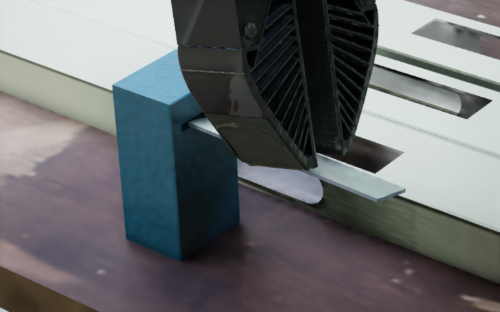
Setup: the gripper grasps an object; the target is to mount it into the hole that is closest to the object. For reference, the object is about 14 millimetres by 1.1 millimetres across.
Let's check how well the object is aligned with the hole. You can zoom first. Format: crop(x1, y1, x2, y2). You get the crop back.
crop(150, 50, 250, 150)
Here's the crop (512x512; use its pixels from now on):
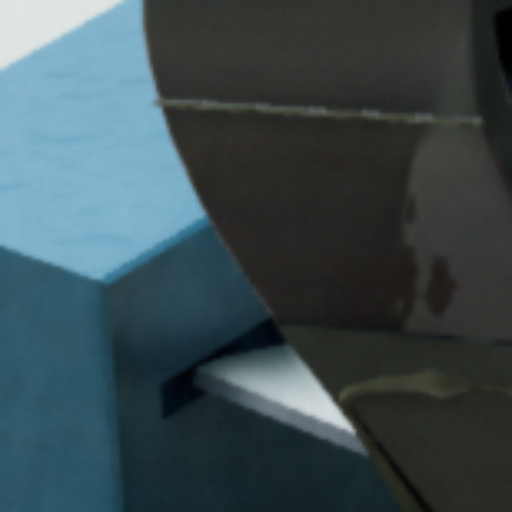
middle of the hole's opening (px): (242, 352)
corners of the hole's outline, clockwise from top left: (160, 384), (320, 286), (322, 321), (162, 420)
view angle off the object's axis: 51 degrees
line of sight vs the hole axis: 54 degrees
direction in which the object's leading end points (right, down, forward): [-0.74, -0.30, 0.60]
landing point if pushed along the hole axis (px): (242, 346)

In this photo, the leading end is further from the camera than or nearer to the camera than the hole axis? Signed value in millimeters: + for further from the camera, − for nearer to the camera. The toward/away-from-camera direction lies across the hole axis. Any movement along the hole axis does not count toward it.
0

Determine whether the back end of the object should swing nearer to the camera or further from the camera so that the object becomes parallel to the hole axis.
further

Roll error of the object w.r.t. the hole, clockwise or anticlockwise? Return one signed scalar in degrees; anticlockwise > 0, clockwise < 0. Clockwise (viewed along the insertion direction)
-13

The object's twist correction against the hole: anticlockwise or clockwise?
The twist correction is anticlockwise.

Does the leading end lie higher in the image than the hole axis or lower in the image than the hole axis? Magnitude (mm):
0 mm
